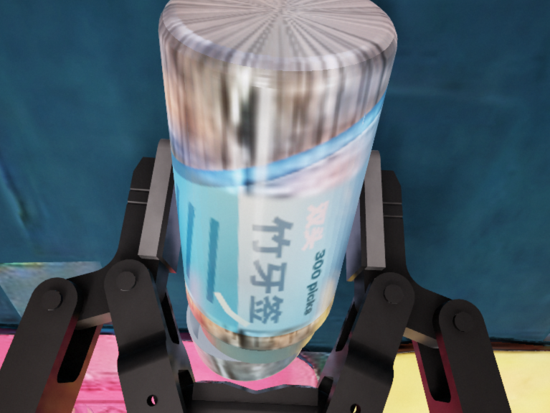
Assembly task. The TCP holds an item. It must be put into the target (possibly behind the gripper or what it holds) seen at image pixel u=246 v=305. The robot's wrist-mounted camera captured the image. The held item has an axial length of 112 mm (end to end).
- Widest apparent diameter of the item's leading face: 121 px
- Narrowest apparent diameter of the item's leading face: 105 px
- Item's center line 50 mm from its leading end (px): x=265, y=215
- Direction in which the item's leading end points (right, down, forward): [-0.06, 0.71, 0.70]
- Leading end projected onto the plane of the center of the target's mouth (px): x=262, y=322

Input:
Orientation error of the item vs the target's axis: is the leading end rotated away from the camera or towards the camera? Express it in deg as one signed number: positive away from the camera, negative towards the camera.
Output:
5

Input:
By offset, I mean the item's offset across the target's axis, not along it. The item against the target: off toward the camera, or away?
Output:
toward the camera

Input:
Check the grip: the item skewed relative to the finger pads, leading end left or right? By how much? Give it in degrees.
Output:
Left, 1 degree

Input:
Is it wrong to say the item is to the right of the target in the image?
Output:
No

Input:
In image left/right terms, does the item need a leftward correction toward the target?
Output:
Yes

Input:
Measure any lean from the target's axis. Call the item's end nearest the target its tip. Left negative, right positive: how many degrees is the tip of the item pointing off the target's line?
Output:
-9°
